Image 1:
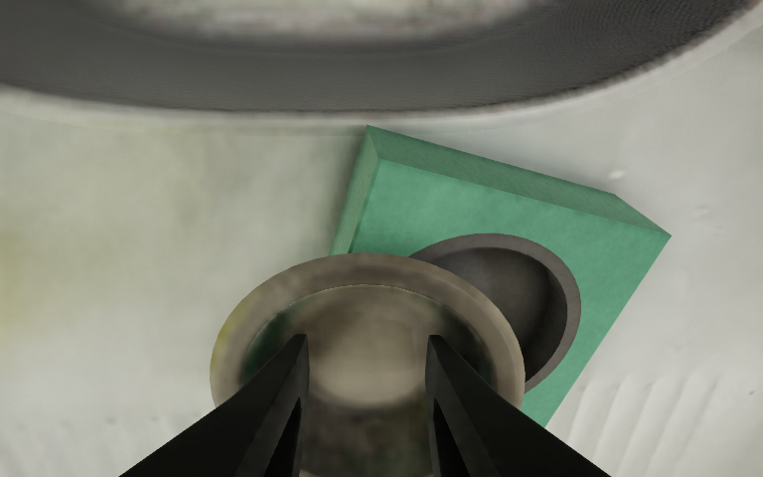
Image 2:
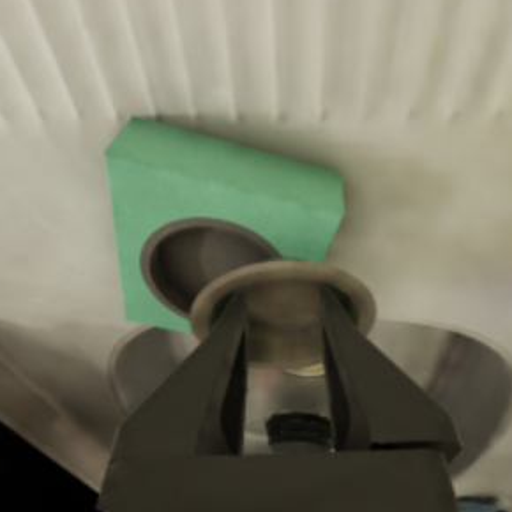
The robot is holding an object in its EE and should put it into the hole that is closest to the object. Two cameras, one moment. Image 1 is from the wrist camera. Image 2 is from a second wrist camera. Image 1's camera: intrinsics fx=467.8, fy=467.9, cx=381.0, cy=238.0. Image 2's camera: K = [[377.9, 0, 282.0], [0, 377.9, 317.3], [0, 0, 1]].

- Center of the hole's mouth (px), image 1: x=469, y=335
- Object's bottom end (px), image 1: x=369, y=346
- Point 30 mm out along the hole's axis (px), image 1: x=508, y=427
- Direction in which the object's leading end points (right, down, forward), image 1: [0.00, -0.41, 0.91]
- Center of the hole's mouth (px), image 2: x=216, y=281
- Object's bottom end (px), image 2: x=281, y=291
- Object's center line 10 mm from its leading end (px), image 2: x=282, y=311
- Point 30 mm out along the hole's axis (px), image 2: x=200, y=339
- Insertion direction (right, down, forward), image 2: [0.08, -0.76, 0.65]
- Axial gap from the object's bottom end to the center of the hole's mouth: 3.6 mm
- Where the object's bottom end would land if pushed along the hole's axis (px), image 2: x=282, y=285
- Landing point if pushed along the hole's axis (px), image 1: x=368, y=337
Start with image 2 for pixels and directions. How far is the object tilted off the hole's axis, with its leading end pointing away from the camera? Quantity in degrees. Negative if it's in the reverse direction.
-3
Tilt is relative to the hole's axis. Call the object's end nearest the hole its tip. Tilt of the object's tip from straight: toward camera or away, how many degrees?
Toward, 3°
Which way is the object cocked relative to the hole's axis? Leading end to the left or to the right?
Left
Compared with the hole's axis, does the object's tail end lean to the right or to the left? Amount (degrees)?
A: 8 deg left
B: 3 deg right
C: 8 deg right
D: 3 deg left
C
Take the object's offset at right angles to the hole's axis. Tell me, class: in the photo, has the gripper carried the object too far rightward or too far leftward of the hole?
It has carried it too far rightward.
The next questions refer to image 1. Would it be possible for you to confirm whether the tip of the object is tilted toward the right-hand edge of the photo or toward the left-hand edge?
It is tilted toward the right-hand edge.
